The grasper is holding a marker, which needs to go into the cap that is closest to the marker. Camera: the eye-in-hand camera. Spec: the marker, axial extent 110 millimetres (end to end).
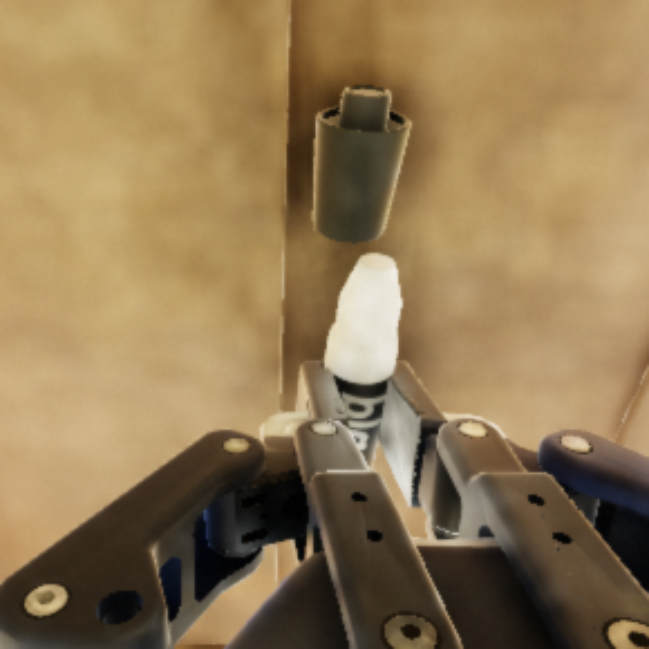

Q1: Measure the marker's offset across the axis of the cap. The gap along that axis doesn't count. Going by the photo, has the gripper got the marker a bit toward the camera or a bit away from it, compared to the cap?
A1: A bit away from the camera, 2.2 mm.

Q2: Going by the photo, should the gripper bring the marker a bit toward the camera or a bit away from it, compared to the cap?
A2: A bit toward the camera, 2.2 mm.

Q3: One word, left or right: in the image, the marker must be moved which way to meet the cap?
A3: left

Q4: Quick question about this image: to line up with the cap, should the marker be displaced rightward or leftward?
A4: It should be displaced leftward.

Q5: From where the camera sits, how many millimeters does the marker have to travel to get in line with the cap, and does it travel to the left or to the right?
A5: 7.4 mm, to the left
